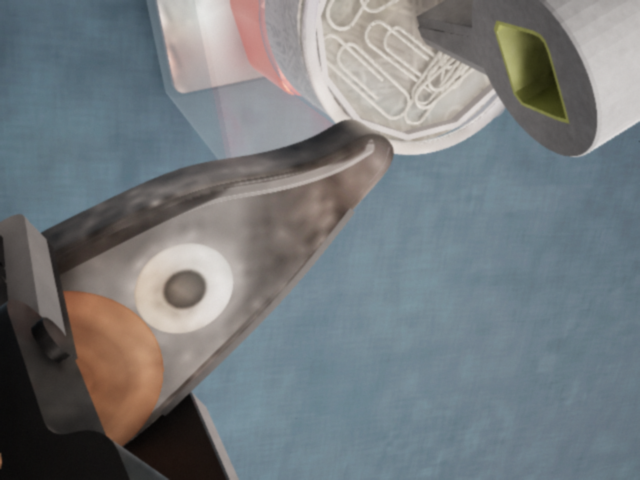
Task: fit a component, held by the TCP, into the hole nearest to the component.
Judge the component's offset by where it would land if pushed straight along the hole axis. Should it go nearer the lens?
Yes
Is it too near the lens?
No
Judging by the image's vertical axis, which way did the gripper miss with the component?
Up
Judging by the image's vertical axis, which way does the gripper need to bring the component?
Down
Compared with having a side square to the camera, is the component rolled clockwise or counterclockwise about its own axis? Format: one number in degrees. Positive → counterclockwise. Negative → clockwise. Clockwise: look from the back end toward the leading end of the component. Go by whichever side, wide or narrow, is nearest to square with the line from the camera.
-30
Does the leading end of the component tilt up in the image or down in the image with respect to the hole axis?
Up
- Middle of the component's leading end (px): (378, 135)
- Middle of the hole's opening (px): (529, 71)
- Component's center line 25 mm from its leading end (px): (266, 216)
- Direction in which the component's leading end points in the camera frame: [0.80, -0.59, 0.10]
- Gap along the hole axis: 28.7 mm
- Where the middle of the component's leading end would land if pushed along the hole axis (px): (509, 57)
